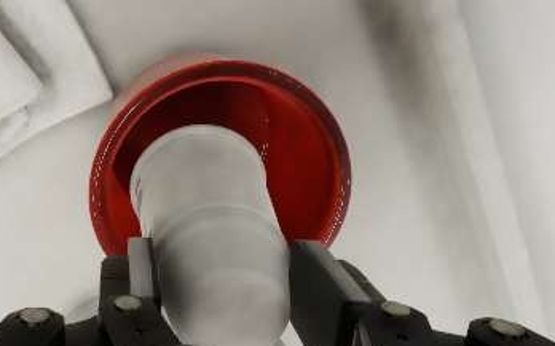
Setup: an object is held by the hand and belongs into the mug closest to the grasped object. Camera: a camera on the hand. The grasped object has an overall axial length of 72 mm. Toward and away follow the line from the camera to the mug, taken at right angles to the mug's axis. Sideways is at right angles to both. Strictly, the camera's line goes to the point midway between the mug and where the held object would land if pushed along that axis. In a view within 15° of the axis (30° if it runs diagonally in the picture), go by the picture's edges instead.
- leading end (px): (197, 186)
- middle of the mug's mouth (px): (218, 195)
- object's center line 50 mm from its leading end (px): (219, 272)
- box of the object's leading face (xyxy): [130, 124, 265, 242]
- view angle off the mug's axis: 22.5°
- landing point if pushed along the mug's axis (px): (195, 182)
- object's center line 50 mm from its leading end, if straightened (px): (225, 247)

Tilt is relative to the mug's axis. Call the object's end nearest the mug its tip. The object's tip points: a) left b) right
b

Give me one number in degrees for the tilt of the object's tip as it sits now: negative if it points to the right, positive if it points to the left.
-5.1°

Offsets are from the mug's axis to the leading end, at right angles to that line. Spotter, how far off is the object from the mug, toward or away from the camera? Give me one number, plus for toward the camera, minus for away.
+8.3 mm

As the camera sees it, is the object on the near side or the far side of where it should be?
the near side

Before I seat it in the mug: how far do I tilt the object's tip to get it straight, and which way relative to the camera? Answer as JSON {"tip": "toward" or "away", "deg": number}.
{"tip": "away", "deg": 7.4}

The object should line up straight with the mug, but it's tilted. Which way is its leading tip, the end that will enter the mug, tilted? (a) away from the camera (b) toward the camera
b
